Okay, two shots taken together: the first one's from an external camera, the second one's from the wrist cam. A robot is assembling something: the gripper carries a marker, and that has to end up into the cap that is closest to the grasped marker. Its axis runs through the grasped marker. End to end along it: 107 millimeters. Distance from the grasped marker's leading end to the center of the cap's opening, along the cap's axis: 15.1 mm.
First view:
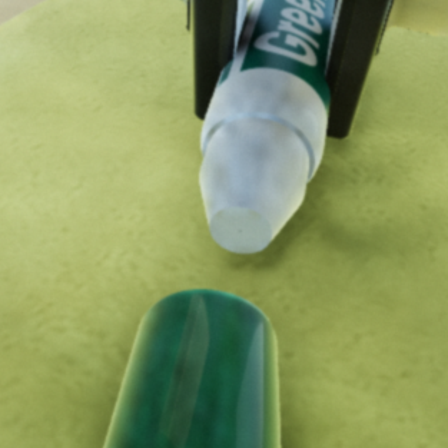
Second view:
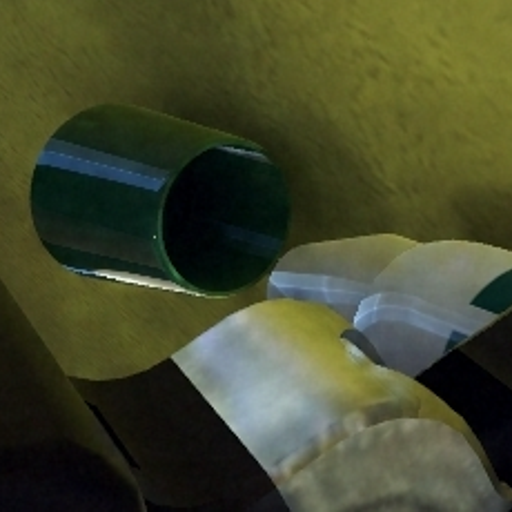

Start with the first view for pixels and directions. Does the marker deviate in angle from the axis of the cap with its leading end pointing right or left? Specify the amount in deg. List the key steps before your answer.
Leading end at (240, 230)
50 mm back along its center line: (283, 54)
If it were straight, that would be at (257, 55)
The difference has a component of 26.1 px right
At about 5.8 px/mm, that's 26.1 / 5.8 = 4.5 mm
Its rear end leans asin(4.5 / 50) = 5° that way, so its leading end points left
=> Left, 5°
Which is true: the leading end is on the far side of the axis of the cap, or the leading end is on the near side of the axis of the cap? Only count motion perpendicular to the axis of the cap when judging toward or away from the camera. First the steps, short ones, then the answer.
The first view: leading end at (240, 230), cap at (207, 335)
The second view: leading end at (302, 287), cap at (227, 218)
Let g be the gap along the axis, d the offset away from the first view's camera, and s the offset to the right in the first view
s ≈ 2.5 mm
In the first view it looks 13.9 mm out along the axis: 0.76 g - 0.65 d + 0.01 s = 13.9
In the second view it looks 8.1 mm out along the axis: 0.56 g + 0.54 d + 0.63 s = 8.1
Solving: g = 15.2 mm, d = -3.6 mm
=> Near side
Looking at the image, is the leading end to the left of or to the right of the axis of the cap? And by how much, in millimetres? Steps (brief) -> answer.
Leading end at (240, 230), cap at (207, 335)
Gap along the axis ≈ 15.1 mm
Pushed straight in, it lands at (232, 316)
Its miss has a component of 21.9 px right
Scale that way ≈ 8.74 px/mm
Offset = 21.9 / 8.74 = 2.5 mm
=> Right, 2.5 mm
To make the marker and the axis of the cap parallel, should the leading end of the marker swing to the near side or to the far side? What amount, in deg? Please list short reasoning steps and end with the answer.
Leading end at (240, 230)
50 mm back along its center line: (283, 54)
If it were straight, that would be at (257, 55)
The difference has a component of 4.7 px to the near side
At about 4.79 px/mm, that's 4.7 / 4.79 = 1.0 mm
Its rear end leans asin(1.0 / 50) = 1° that way, so its leading end points to the far side
=> Near side, 1°
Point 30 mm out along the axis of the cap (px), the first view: (227, 182)
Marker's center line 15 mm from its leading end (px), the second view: (411, 330)
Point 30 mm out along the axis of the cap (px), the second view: (424, 265)
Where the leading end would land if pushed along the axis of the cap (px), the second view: (211, 261)
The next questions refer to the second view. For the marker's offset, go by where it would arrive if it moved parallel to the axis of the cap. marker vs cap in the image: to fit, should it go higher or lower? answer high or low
high
